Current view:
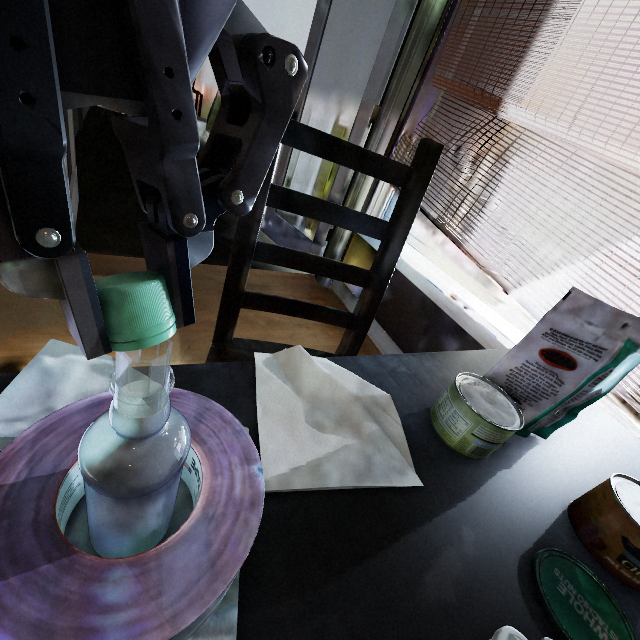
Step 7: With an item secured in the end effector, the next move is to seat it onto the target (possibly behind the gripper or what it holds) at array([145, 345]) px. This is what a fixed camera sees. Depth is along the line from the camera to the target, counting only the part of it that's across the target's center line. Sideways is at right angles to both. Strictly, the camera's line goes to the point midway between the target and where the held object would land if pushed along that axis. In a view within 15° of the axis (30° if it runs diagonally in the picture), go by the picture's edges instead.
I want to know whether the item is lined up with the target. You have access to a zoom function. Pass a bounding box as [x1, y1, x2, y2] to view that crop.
[70, 250, 220, 400]
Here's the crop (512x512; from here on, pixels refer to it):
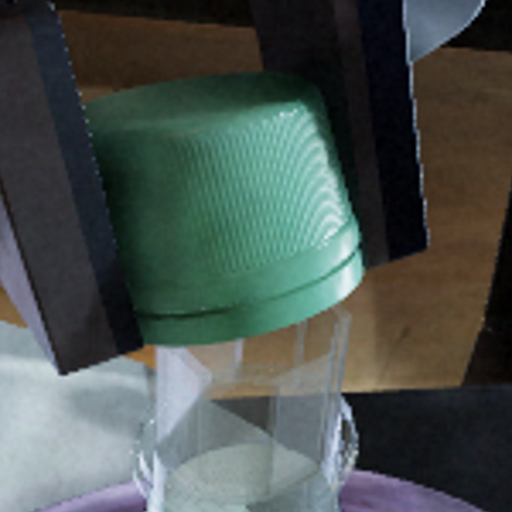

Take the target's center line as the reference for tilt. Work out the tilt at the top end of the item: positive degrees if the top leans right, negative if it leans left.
-16°

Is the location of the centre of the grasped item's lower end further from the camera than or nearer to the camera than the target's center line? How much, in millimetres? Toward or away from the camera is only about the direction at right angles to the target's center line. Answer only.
nearer, 3.5 mm

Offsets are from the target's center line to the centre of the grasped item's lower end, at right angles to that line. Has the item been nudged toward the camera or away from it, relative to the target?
Toward it

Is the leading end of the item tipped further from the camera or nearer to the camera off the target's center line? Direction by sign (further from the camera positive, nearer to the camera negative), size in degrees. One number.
-19

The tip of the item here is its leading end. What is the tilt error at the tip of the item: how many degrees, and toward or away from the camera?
19° toward the camera

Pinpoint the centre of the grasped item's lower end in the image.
[245, 294]

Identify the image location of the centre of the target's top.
[258, 325]

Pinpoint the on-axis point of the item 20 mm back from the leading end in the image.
[195, 123]

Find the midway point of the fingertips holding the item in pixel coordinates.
[226, 271]

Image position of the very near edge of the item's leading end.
[228, 343]

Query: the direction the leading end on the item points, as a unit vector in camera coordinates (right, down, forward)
[0.04, 0.92, 0.39]

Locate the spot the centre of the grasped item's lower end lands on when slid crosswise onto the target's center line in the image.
[262, 274]

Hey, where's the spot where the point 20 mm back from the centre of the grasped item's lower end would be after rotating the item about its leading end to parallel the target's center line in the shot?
[254, 147]

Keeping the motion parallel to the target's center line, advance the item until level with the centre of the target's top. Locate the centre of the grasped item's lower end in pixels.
[241, 345]

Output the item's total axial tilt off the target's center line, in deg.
25 degrees
